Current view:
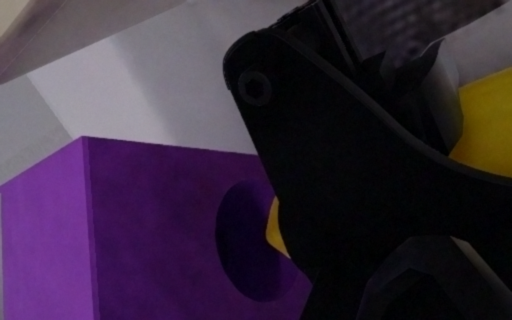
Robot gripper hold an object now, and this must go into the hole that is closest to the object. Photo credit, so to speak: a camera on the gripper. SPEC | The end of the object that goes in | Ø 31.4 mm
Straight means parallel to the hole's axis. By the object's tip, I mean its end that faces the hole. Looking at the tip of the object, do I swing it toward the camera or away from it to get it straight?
Away

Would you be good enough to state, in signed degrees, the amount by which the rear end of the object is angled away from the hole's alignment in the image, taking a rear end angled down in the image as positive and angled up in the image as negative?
-9°

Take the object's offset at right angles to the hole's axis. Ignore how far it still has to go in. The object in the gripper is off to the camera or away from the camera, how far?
To the camera, 3.5 mm.

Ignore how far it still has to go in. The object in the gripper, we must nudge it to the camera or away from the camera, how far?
Away from the camera, 3.5 mm.

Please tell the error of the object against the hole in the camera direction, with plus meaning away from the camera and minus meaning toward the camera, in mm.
-3.5 mm
